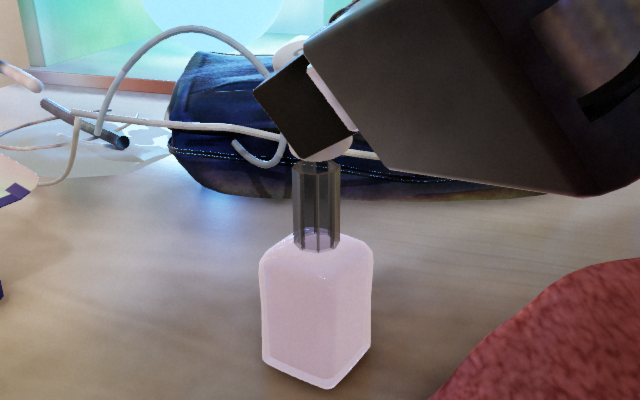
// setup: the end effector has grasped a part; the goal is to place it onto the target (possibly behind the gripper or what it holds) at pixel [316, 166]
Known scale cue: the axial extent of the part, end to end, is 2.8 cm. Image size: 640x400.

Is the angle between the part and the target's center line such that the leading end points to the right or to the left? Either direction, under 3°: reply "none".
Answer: Right
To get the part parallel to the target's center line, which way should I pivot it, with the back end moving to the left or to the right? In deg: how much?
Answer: 8° right
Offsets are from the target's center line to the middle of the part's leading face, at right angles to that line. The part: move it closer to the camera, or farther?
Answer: Closer
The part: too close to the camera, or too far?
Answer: Too far
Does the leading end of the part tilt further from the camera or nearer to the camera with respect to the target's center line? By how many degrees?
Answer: 15° further
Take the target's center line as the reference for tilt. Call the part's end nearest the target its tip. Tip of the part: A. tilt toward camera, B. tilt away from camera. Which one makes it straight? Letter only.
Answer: A
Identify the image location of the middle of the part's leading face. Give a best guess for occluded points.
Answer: (320, 143)
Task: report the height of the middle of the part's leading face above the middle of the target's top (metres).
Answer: 0.006
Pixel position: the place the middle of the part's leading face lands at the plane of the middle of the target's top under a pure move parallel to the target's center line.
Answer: (320, 163)
